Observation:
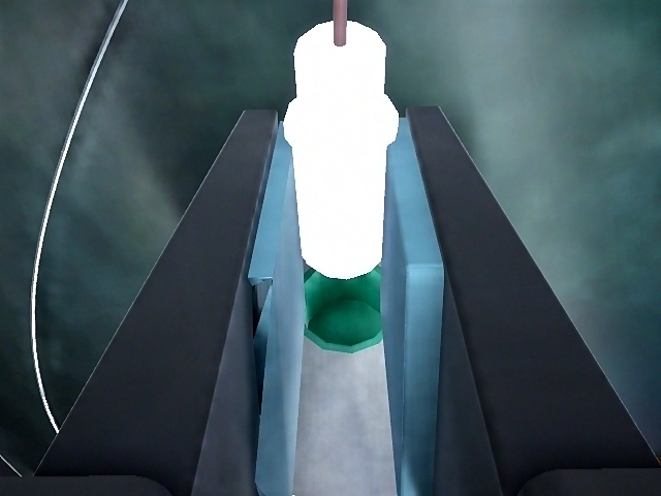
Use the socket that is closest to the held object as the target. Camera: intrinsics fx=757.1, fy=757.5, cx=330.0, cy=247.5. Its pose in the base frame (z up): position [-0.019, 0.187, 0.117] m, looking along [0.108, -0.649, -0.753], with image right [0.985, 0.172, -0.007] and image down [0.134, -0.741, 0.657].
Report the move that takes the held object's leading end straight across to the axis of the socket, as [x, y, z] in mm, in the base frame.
[0.3, -1.1, 3.3]

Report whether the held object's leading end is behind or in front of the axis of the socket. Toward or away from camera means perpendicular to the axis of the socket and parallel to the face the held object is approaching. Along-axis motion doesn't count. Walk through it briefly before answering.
Leading end at (343, 254), socket at (345, 302)
Gap along the axis ≈ 8.2 mm
Pushed straight in, it lands at (344, 280)
Its miss has a component of 21.3 px away from the viewer
Scale that way ≈ 6.06 px/mm
Offset = 21.3 / 6.06 = 3.5 mm
Answer: Behind

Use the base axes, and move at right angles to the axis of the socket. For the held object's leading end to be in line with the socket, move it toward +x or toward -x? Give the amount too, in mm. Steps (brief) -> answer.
Move to the right ≈ 0.0 mm, along [0.98, 0.22, -0.02]
Move away from the viewer ≈ -3.5 mm, along [-0.09, 0.32, -0.94]
x: 0.0 × 0.98 + -3.5 × -0.09 = 0.3 mm
Answer: 0.3 mm +x

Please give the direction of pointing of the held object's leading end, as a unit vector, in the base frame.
[0.19, -0.97, -0.17]

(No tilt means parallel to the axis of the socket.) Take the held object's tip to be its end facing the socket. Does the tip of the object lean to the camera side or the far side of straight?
It leans to the camera side, by 9°.

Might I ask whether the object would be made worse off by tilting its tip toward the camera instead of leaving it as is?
Yes

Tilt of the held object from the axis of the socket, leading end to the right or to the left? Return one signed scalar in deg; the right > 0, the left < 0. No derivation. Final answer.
-1

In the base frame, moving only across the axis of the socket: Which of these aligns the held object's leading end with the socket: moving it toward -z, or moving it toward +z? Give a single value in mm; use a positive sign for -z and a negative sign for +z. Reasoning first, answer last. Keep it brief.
Move to the right ≈ 0.0 mm, along [0.98, 0.22, -0.02]
Move away from the viewer ≈ -3.5 mm, along [-0.09, 0.32, -0.94]
z: 0.0 × -0.02 + -3.5 × -0.94 = 3.3 mm
Answer: -3.3
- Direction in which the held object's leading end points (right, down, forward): [0.03, 0.63, 0.78]
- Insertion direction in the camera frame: [0.04, 0.49, 0.87]
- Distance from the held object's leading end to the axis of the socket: 3.5 mm
